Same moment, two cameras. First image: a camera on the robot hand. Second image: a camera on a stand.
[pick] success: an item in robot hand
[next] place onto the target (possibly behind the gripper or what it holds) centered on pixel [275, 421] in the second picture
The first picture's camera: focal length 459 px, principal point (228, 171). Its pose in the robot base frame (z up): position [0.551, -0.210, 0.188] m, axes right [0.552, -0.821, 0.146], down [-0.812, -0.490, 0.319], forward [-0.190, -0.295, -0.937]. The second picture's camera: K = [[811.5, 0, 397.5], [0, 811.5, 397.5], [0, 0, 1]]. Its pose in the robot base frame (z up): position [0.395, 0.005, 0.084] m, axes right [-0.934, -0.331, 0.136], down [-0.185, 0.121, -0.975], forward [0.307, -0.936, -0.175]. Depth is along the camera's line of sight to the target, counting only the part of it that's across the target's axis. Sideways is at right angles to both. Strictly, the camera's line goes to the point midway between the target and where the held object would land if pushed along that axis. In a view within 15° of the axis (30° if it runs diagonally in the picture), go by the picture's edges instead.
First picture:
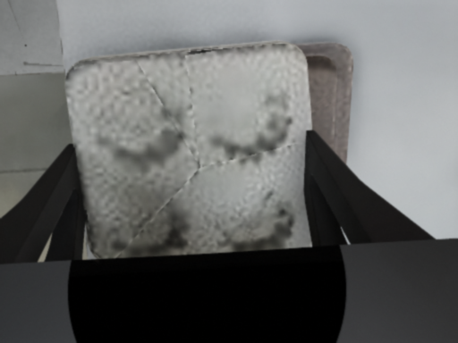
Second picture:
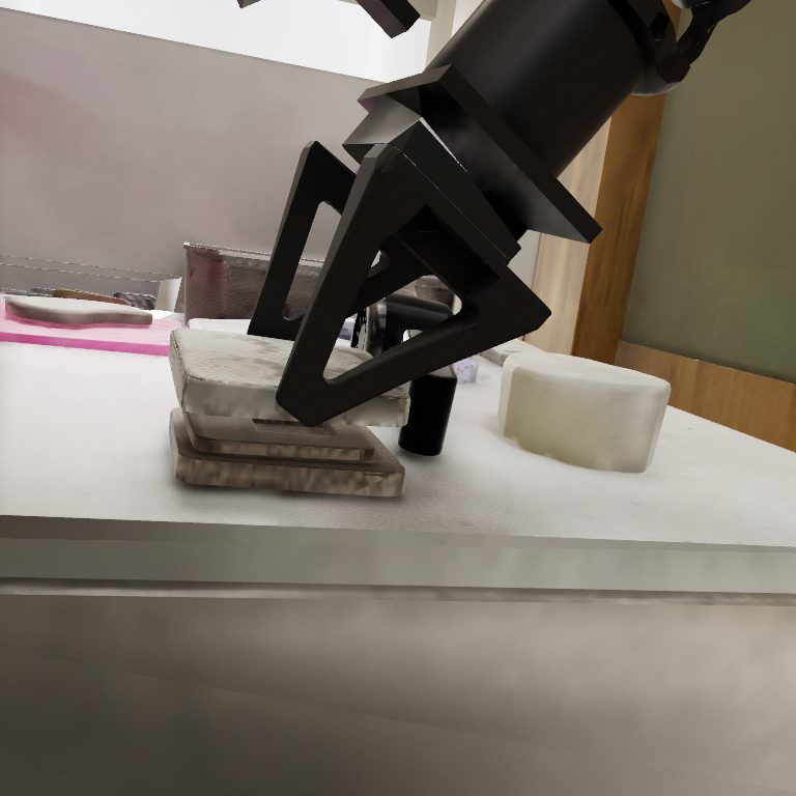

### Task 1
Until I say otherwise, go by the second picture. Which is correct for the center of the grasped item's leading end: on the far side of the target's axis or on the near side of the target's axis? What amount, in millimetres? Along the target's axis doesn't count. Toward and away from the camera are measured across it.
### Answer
26 mm to the near side

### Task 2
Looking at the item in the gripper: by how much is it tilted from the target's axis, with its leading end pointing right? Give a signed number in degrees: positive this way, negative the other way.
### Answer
-0.3

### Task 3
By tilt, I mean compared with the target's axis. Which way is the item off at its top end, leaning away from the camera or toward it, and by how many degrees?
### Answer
Toward the camera, 4.4°

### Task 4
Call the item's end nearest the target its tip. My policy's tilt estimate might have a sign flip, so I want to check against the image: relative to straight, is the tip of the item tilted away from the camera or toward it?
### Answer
The tip is tilted away from the camera.

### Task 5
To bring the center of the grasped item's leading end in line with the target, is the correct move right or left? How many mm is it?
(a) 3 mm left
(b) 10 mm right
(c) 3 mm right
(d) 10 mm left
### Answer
a

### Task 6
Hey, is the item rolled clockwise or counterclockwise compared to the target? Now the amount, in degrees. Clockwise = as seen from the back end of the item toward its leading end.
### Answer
3.7° counterclockwise
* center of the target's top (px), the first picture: (257, 145)
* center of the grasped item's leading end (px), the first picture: (195, 160)
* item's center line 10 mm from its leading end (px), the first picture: (196, 169)
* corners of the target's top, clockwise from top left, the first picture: (171, 61), (341, 56), (331, 216), (180, 228)
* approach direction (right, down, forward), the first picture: [-0.15, -0.32, 0.94]
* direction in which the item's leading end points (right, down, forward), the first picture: [-0.07, -0.32, 0.95]
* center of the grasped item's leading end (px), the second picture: (288, 387)
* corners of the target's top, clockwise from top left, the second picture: (184, 396), (344, 409), (381, 449), (186, 436)
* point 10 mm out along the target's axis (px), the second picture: (278, 395)
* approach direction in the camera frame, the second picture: [-0.14, 0.98, 0.17]
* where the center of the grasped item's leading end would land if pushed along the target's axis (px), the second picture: (282, 438)
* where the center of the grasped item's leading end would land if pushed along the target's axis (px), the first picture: (192, 146)

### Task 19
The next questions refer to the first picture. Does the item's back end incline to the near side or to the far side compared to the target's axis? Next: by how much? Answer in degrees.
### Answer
2.2° to the near side

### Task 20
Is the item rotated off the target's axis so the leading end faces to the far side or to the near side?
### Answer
far side
